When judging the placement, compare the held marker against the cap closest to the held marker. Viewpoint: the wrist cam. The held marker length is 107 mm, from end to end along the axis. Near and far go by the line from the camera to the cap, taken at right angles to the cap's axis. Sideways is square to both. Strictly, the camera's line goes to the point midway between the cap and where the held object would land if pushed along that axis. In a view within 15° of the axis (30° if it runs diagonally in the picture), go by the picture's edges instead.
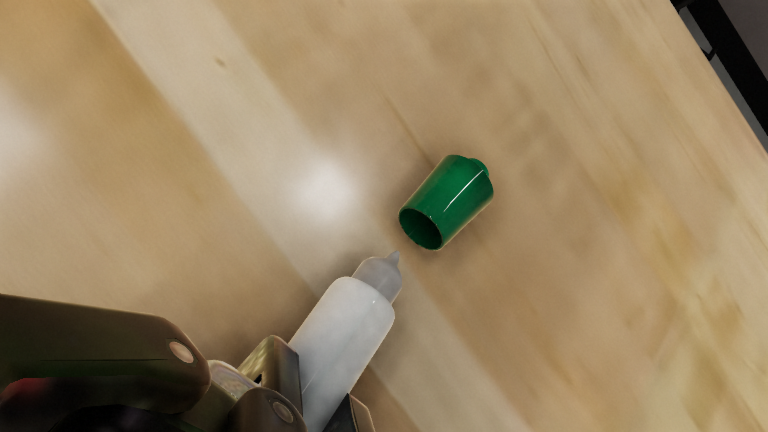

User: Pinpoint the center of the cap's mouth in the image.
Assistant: x=420, y=229

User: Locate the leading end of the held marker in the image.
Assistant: x=397, y=251

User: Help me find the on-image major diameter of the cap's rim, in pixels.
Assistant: 52 px

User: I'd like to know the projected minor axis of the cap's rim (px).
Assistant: 27 px

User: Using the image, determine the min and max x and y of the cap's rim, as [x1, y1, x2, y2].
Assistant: [399, 208, 441, 249]

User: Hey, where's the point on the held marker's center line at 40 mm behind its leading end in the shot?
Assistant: x=307, y=384

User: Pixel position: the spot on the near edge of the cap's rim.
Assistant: x=430, y=218

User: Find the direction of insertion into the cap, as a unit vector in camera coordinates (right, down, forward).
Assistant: [0.62, -0.61, 0.50]

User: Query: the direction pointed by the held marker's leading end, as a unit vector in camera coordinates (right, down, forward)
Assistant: [0.51, -0.71, 0.48]

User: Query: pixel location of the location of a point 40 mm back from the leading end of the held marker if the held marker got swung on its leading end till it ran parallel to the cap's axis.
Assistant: x=288, y=367

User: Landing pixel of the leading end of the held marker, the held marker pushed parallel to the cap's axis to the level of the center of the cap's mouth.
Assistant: x=422, y=226

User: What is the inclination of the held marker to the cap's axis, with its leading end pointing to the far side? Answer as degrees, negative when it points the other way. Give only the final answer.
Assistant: -1

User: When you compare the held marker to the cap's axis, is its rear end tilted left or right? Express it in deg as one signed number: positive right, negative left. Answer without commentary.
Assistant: +8

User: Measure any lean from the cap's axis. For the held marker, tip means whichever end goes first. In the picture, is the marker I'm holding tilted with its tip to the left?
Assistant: Yes

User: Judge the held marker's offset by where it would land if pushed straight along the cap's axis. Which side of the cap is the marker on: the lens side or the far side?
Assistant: the lens side

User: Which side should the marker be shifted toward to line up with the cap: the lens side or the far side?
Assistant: the far side
